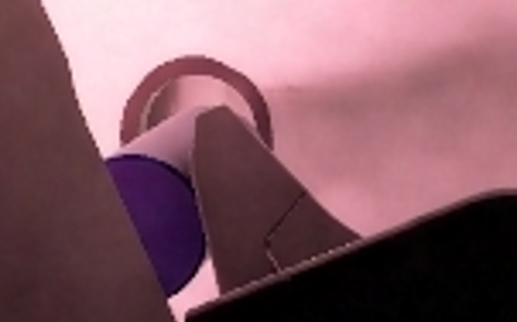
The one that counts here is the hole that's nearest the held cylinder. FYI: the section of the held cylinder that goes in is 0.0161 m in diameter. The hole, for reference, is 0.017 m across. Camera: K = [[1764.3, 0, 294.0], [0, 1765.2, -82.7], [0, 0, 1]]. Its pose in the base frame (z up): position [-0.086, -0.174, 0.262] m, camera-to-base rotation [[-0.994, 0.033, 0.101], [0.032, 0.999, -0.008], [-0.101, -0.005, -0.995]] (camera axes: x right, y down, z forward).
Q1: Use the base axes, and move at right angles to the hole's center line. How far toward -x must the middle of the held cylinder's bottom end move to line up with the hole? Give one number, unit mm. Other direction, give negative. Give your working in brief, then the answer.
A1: Move to the right ≈ -4.3 mm, along [-1.00, 0.03, 0.00]
Move toward the bottom of the picture ≈ -1.9 mm, along [0.03, 1.00, 0.00]
x: -4.3 × -1.0 + -1.9 × 0.03 = 4.2 mm
Answer: -4.2
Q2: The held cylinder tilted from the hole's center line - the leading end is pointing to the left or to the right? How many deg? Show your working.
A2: Leading end at (209, 165)
30 mm back along its center line: (165, 200)
If it were straight, that would be at (169, 201)
The difference has a component of 4.3 px to the left
At about 8.6 px/mm, that's 4.3 / 8.6 = 0.5 mm
Its tail end leans asin(0.5 / 30) = 1° that way, so its leading end points to the right
Answer: 1° right
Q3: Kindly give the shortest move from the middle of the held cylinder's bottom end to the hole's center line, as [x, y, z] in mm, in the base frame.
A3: [4.3, -2.1, 0.0]
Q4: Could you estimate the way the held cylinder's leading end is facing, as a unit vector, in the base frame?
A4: [-0.02, 0.00, -1.00]
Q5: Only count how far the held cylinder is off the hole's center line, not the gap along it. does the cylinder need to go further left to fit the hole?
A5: yes
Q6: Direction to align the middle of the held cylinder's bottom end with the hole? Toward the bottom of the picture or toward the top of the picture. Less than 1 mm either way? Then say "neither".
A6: up
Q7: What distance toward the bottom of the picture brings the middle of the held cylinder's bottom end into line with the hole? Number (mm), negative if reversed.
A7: -1.9
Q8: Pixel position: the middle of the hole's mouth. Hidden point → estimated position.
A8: (196, 135)
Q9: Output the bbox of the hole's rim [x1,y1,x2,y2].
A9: [137, 75, 256, 195]
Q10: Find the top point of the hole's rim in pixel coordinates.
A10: (196, 74)
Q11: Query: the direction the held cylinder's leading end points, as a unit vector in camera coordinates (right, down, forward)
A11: [0.12, 0.00, 0.99]
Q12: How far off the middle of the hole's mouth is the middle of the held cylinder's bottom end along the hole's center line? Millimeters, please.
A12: Unclear from nearly end-on: about 6 to 32 mm. A side view would settle it.
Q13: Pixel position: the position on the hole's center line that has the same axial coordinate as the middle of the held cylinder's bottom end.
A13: (176, 150)
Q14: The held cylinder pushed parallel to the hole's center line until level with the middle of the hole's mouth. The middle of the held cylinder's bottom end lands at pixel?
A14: (227, 149)
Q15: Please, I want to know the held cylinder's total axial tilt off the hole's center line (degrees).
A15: 1
